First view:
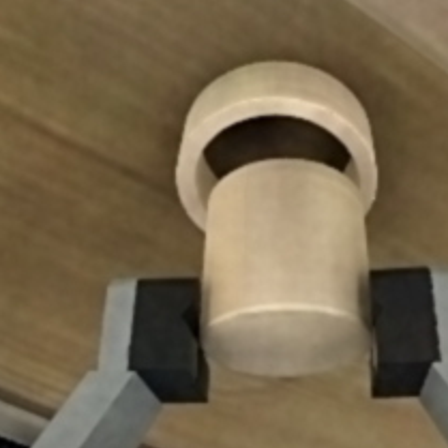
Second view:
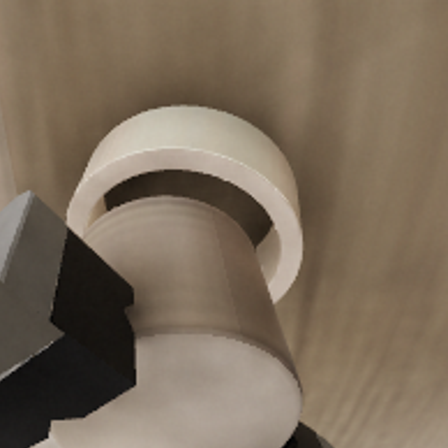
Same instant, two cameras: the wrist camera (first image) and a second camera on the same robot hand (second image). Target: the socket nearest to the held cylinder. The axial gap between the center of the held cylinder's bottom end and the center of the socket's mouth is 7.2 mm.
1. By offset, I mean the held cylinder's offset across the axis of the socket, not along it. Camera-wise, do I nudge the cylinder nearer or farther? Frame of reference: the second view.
farther
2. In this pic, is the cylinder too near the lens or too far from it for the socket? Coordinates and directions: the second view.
Too near
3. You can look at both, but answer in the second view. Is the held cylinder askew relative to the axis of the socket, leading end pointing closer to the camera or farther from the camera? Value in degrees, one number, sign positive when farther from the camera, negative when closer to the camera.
10
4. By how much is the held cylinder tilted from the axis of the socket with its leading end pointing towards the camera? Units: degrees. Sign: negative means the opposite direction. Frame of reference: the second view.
-10
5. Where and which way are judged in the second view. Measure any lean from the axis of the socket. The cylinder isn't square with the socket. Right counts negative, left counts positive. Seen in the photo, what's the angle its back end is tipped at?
-9°
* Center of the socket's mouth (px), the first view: [276, 185]
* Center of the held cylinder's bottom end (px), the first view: [285, 205]
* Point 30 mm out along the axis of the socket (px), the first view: [272, 300]
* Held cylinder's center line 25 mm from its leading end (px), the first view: [286, 325]
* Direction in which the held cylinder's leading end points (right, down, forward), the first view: [0.00, -0.84, 0.54]
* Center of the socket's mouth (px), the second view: [180, 253]
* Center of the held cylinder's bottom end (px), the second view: [164, 277]
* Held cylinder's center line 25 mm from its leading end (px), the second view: [173, 401]
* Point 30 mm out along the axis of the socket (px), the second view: [154, 408]
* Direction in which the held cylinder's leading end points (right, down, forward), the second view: [-0.10, -0.38, 0.92]
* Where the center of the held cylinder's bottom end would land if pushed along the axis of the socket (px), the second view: [170, 247]
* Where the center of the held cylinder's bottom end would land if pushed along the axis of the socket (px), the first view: [285, 182]
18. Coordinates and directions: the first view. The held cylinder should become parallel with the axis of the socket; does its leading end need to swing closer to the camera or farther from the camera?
Farther
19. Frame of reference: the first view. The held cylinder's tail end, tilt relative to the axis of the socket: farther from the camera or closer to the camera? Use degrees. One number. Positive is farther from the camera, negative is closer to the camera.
13
